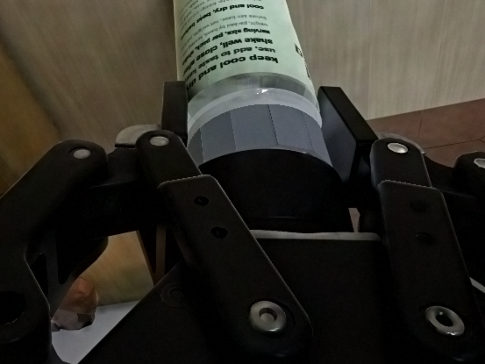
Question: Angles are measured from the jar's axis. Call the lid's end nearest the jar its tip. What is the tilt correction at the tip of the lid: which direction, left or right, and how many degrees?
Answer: Left, 4°

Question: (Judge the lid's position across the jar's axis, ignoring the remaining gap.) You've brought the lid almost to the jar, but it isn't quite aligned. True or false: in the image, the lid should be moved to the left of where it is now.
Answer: False

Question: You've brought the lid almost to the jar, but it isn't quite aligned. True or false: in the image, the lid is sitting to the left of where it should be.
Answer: True
